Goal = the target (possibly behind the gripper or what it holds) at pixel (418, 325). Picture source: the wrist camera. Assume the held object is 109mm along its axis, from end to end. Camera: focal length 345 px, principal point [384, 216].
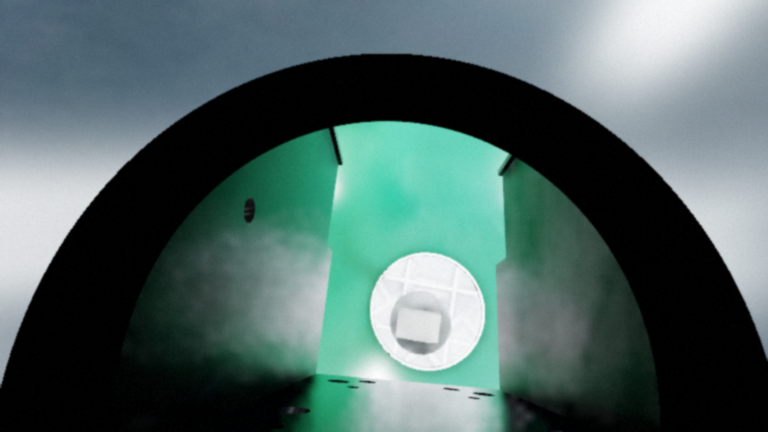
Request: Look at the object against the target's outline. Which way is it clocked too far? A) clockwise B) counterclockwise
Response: B
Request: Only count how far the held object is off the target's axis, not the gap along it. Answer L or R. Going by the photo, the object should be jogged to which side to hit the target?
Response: R
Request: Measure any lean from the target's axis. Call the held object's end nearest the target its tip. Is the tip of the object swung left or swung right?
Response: It's swung left.
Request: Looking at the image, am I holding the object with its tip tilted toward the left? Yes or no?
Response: Yes
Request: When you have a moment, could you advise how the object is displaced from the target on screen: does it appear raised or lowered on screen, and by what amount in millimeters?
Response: Raised, 5 mm
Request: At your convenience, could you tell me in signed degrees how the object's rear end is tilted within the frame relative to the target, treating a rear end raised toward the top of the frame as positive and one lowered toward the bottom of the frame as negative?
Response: +8.0°
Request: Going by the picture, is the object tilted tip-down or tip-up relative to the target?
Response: tip-down
